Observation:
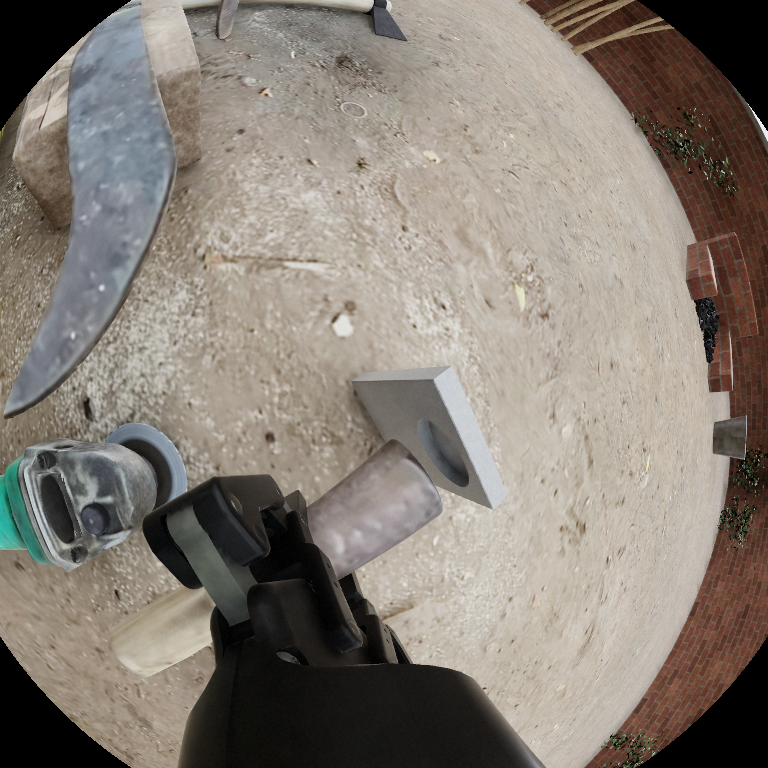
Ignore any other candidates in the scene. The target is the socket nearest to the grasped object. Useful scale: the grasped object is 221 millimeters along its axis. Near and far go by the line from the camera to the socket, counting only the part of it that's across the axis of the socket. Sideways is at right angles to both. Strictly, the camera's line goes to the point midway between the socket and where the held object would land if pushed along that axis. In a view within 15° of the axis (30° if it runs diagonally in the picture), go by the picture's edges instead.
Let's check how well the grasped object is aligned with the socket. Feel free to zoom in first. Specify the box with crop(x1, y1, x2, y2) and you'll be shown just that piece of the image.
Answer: crop(160, 338, 590, 768)
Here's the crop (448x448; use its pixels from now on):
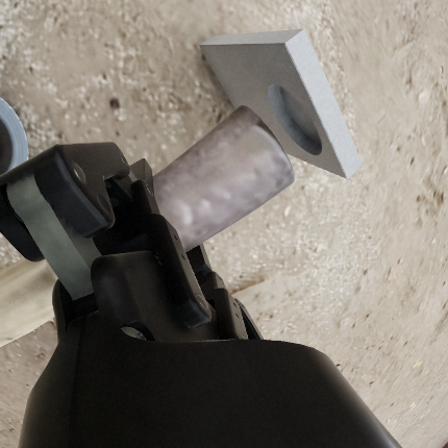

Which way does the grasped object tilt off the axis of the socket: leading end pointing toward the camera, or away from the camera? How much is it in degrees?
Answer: 0°

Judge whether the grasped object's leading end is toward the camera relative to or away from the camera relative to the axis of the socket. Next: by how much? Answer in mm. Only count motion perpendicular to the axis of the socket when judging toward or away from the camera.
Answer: Toward, 14 mm

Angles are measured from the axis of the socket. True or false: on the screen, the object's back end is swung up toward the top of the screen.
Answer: True

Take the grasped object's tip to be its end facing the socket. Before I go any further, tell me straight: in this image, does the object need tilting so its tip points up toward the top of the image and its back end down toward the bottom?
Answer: Yes

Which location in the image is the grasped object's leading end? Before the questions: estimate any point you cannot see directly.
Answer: [267, 144]

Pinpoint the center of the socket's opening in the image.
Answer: [294, 121]

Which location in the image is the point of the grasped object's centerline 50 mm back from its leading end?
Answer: [195, 198]

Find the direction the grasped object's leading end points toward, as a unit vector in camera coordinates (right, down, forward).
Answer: [0.78, -0.50, 0.38]

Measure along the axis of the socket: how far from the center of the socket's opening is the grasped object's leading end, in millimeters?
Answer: 28 mm

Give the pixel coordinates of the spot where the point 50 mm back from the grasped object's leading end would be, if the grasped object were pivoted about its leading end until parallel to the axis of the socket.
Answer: [196, 200]

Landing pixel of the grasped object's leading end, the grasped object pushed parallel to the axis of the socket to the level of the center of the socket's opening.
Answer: [301, 115]
